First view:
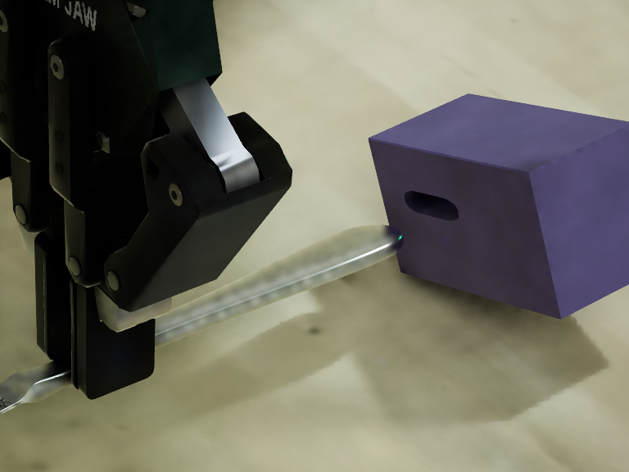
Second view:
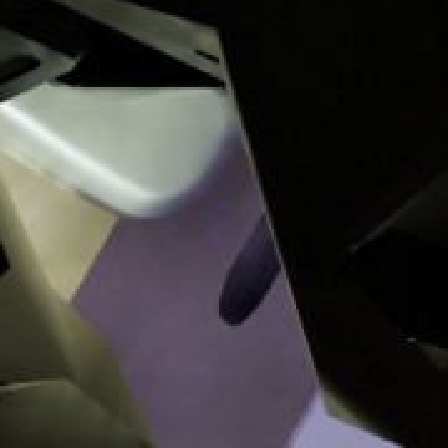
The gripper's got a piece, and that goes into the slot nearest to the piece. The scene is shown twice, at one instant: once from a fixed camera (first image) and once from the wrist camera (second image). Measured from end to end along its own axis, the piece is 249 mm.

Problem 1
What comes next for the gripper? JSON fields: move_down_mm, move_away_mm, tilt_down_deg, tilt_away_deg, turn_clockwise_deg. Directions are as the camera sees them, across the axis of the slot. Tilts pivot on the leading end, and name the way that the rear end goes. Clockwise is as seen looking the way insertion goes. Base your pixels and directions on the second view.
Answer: {"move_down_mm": 6.1, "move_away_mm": -3.9, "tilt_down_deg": -1, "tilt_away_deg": 2, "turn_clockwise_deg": 0}
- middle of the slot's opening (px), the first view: (431, 205)
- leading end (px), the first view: (394, 231)
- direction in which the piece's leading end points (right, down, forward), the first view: [0.81, -0.34, 0.48]
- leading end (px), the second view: (224, 154)
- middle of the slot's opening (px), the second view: (275, 234)
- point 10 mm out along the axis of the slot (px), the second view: (227, 210)
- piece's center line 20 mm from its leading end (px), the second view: (123, 103)
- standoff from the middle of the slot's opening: 10 mm
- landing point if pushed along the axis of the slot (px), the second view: (274, 180)
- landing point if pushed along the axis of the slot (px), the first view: (423, 217)
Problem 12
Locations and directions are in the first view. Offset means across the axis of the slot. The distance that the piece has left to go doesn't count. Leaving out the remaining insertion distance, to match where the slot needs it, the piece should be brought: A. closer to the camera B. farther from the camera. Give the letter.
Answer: A
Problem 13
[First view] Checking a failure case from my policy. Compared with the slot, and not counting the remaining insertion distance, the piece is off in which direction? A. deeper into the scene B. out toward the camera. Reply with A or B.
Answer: A
